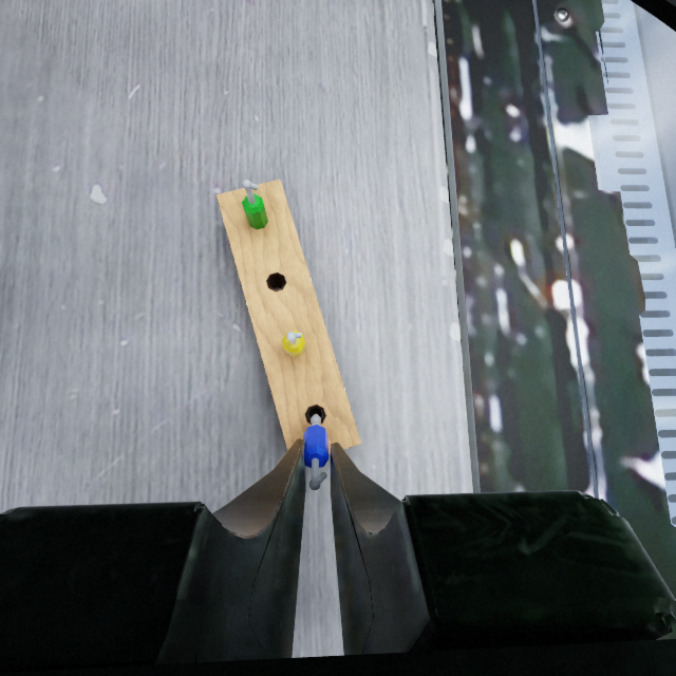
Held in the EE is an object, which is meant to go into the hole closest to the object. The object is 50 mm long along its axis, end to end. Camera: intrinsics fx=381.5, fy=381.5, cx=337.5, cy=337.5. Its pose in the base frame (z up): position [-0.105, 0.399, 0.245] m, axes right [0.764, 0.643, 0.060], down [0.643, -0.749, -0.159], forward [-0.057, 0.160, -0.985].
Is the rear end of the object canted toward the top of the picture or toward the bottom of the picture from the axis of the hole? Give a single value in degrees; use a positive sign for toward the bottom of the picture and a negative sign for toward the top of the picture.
25
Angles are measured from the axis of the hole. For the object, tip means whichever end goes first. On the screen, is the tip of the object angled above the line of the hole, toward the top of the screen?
Yes
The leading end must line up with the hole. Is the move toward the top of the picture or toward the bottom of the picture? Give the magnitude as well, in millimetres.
0.0 mm
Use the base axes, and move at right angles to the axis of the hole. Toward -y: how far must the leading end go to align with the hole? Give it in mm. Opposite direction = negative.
0.2
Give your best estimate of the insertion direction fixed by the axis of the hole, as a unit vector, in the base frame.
[0.00, 0.00, -1.00]
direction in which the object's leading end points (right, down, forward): [-0.05, -0.27, 0.96]
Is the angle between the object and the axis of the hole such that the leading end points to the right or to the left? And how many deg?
0°
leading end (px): (316, 415)
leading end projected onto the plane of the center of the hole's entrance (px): (316, 415)
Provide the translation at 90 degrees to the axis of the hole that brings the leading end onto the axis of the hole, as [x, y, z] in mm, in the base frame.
[-0.1, -0.2, 0.0]
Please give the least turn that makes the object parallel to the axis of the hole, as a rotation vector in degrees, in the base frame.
[-19, -16, 0]
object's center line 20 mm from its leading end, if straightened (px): (316, 417)
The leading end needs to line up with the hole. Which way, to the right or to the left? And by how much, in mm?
left, 0.2 mm
